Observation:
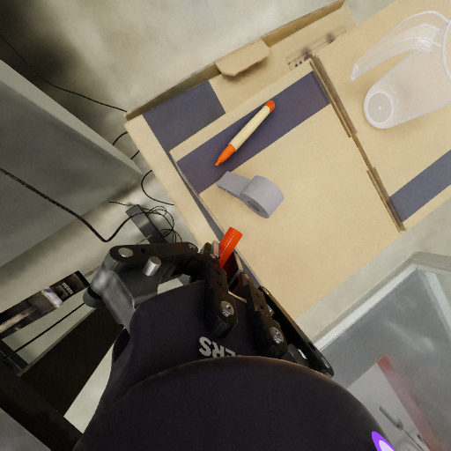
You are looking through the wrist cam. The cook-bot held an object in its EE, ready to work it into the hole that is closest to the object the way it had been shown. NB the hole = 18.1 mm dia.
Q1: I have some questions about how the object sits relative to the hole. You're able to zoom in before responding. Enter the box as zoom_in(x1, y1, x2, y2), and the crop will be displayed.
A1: zoom_in(180, 180, 280, 280)
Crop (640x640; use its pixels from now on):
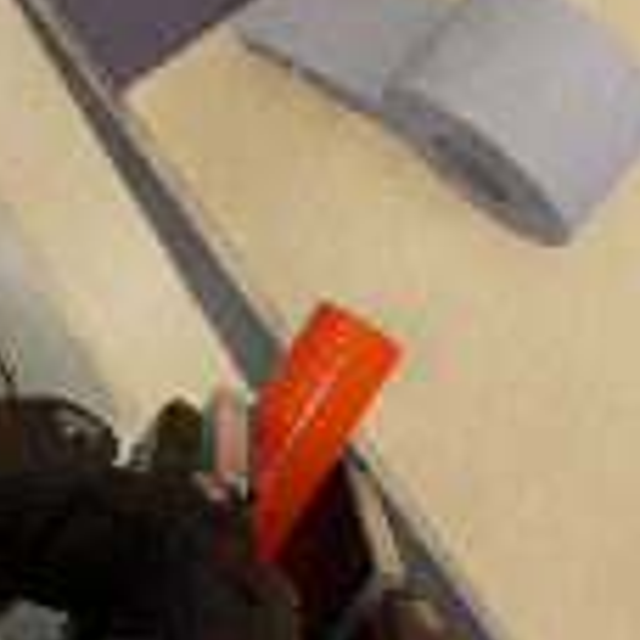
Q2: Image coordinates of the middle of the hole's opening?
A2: [470, 169]
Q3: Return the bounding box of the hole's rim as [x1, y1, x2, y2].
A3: [429, 134, 512, 204]
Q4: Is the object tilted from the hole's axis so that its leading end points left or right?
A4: Left
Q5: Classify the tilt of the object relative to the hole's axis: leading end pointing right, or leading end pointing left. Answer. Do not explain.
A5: Left
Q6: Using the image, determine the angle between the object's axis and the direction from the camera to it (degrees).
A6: 84°
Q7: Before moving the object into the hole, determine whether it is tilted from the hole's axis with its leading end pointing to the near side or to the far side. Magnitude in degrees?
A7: Far side, 2°
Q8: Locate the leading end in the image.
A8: [361, 324]
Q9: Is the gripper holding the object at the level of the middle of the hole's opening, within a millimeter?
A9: No
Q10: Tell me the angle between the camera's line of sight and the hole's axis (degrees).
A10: 75°
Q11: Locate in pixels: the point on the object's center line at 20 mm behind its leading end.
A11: [299, 425]
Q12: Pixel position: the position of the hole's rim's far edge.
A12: [462, 179]
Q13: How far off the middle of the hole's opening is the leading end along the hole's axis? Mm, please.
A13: 33 mm
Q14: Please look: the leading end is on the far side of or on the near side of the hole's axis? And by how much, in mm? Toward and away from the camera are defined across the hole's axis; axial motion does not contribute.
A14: Hard to tell from this view: probably between 6 mm to the near side and 10 mm to the far side. A closer look or another angle would help.
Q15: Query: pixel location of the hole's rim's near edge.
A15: [479, 158]
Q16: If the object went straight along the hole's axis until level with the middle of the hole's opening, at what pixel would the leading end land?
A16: [485, 179]
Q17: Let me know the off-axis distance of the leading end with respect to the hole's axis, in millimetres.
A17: 4 mm
